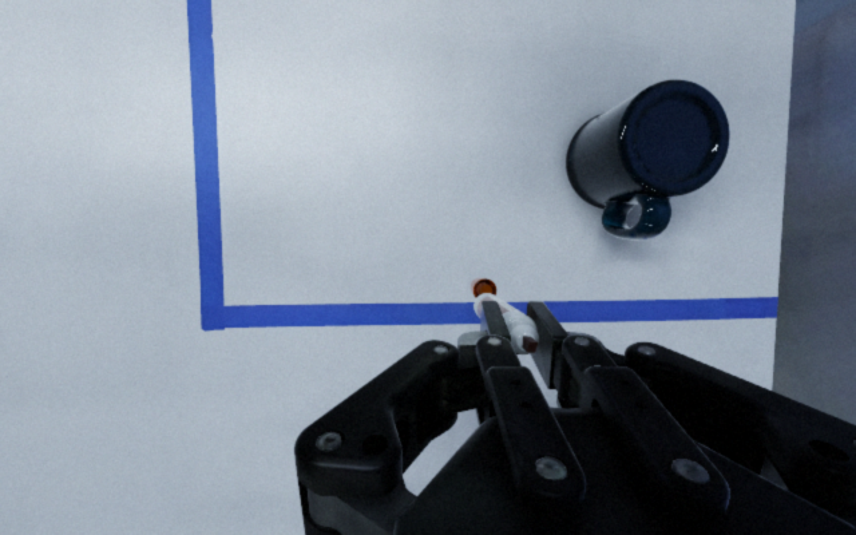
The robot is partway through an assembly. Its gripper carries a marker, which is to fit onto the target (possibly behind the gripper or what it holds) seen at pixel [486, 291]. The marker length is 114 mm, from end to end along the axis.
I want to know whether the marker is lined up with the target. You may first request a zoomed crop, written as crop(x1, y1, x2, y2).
crop(410, 250, 550, 390)
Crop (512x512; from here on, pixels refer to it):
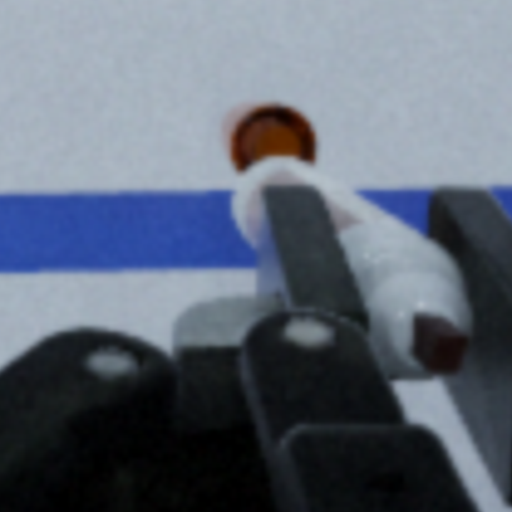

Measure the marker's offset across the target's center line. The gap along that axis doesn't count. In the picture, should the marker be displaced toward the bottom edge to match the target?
No

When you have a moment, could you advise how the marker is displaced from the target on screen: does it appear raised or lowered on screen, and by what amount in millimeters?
Lowered, 5.5 mm

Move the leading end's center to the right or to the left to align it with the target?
right

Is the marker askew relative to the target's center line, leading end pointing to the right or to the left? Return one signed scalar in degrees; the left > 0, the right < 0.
-4

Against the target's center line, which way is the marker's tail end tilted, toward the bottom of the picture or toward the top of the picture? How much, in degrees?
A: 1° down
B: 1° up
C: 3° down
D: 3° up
D

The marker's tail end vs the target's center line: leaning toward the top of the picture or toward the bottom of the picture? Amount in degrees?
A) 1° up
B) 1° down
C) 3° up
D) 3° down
C
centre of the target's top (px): (279, 151)
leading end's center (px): (281, 204)
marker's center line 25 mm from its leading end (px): (303, 224)
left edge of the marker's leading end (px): (232, 204)
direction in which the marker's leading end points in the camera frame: [0.02, -0.03, 1.00]

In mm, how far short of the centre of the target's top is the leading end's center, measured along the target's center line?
Can't tell exactly when looking along the axis: roughly 15 to 44 mm. A look from the side would help.
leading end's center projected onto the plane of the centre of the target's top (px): (250, 178)
